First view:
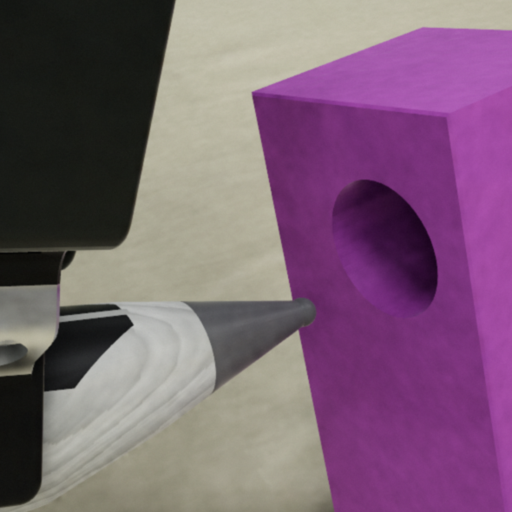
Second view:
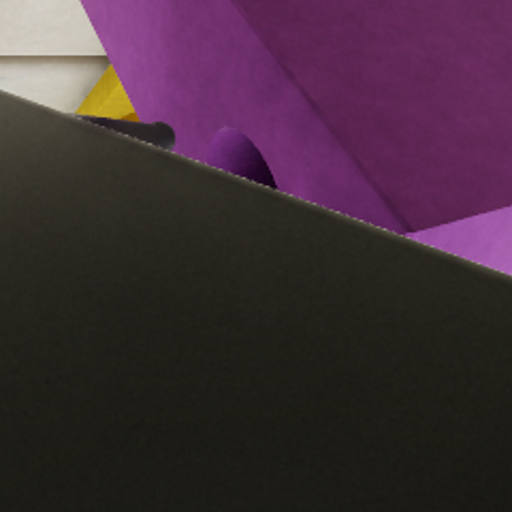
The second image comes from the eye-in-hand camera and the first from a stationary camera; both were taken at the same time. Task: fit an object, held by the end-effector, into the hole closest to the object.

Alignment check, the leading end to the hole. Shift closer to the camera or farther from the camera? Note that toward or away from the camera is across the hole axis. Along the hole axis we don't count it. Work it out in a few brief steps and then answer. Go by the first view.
The first view: leading end at (313,308), hole at (382,249)
The second view: leading end at (173,135), hole at (243,207)
Let g be the gap along the axis, d the offset away from the first view's camera, and s the offset downward in the first view
s ≈ 4.2 mm
In the first view it looks 18.0 mm out along the axis: 0.79 g + 0.61 d - 0.01 s = 18.0
In the second view it looks 8.6 mm out along the axis: 0.9 g - 0.22 d + 0.37 s = 8.6
Solving: g = 11.4 mm, d = 14.8 mm
=> Closer
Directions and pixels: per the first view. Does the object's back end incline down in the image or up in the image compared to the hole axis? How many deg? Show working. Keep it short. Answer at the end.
Leading end at (313,308)
50 mm back along its center line: (92,382)
If it were straight, that would be at (112,413)
The difference has a component of 36.6 px up in the image
At about 5.43 px/mm, that's 36.6 / 5.43 = 6.7 mm
Its back end leans asin(6.7 / 50) = 8° that way, so its leading end points down in the image
=> Up, 8 degrees
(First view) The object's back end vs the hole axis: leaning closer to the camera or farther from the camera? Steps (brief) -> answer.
If it were straight, the object would be seen about 57° from end-on
It's seen about 61° from end-on
Its back end leans 61 - 57 = 4° farther from the camera, so its leading end points closer to the camera
=> Farther
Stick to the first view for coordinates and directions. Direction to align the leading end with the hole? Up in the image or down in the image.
Up
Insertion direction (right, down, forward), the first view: [0.77, -0.34, 0.54]
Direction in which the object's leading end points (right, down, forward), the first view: [0.85, -0.24, 0.47]
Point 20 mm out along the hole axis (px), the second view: (143,232)
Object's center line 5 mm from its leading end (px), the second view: (149,140)
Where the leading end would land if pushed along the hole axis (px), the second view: (228,124)
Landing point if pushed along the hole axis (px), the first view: (353,287)
